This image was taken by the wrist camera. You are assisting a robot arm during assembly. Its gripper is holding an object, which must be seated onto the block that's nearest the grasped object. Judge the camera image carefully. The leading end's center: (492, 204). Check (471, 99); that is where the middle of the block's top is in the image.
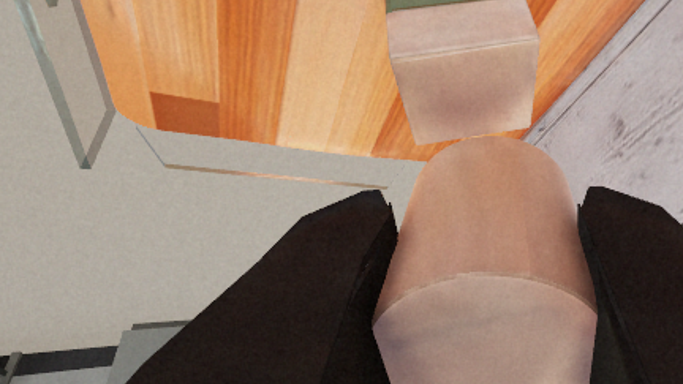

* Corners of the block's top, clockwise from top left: (387, 58), (541, 38), (531, 129), (415, 148)
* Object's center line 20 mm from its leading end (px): (490, 292)
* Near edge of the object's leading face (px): (483, 134)
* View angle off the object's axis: 37°
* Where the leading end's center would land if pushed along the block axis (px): (469, 98)
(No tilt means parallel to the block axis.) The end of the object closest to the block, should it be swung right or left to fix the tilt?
It should be swung left.
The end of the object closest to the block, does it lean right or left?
It leans right.
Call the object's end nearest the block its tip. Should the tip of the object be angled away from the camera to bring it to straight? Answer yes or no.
no
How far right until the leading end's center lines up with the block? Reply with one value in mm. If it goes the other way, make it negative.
0.2
